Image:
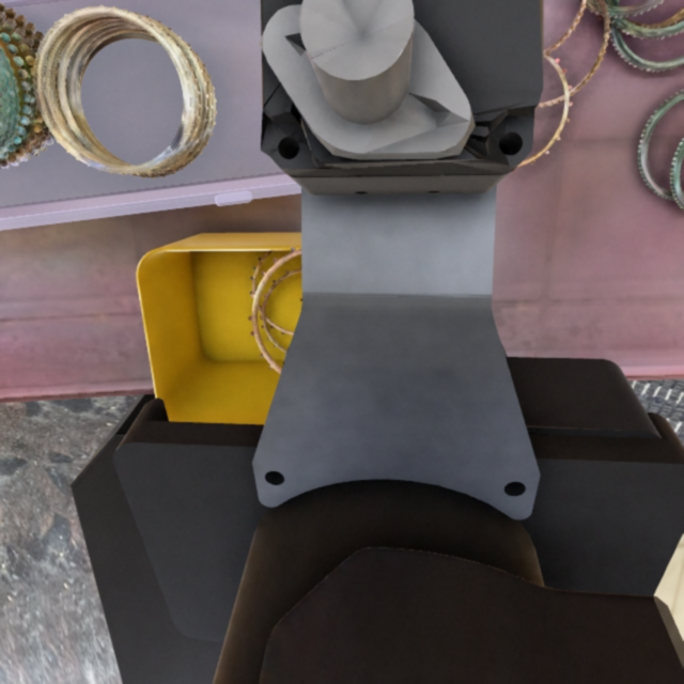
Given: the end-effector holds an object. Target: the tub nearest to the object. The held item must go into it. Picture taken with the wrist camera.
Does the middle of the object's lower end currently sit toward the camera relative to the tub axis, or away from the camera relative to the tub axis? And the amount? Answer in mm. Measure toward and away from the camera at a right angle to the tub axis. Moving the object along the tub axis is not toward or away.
Toward, 21.1 mm

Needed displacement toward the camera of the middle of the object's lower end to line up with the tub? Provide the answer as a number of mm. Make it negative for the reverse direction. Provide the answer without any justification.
-21.1

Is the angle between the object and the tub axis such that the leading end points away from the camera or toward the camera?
Away

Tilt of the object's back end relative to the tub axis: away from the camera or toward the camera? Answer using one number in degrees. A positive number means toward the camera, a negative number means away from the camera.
6

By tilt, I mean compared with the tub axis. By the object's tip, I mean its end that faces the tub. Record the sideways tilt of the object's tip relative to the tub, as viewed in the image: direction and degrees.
Right, 10°

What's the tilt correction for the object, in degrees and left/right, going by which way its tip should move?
10° left

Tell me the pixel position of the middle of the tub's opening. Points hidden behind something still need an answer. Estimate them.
(292,341)

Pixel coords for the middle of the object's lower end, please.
(324,319)

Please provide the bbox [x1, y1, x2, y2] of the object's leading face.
[249, 241, 402, 392]

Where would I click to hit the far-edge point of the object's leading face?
(314,392)

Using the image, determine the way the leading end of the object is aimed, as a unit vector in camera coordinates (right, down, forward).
[0.13, -0.24, 0.96]

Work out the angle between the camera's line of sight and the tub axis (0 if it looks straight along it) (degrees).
21 deg

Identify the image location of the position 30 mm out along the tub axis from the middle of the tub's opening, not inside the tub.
(287,368)

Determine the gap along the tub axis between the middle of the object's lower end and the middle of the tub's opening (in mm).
29.2 mm

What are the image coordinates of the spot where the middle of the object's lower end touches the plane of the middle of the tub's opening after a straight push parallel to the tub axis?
(325,298)

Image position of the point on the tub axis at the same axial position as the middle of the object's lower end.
(287,367)

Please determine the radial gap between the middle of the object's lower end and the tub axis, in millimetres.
24.2 mm
